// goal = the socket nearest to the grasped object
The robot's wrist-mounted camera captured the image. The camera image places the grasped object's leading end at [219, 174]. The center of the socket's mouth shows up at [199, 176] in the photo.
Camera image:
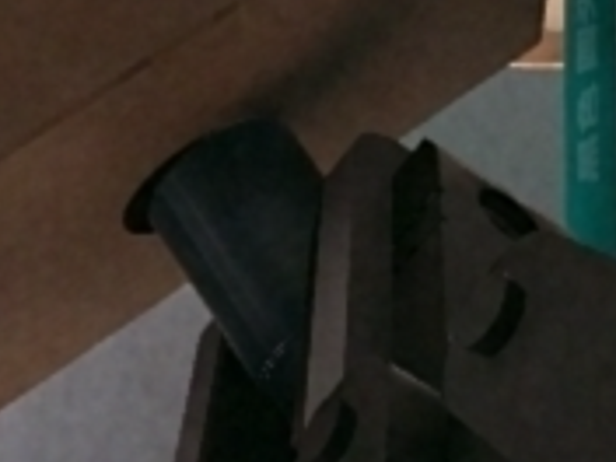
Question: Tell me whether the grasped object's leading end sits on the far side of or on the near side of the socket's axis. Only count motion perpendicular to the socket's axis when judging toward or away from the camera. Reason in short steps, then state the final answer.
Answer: Leading end at [219, 174], socket at [199, 176]
Gap along the axis ≈ 1.6 mm
Pushed straight in, it lands at [210, 160]
Its miss has a component of 5.9 px to the near side
Scale that way ≈ 3.75 px/mm
Offset = 5.9 / 3.75 = 1.6 mm
Answer: near side

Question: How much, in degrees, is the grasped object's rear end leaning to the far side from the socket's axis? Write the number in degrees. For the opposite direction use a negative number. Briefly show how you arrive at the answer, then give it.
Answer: If it were straight, the grasped object would be seen about 70° from end-on
It's seen about 64° from end-on
Its rear end leans 70 - 64 = 6° to the near side, so its leading end points to the far side
Answer: -6

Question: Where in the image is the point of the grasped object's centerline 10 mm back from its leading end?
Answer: [276, 256]
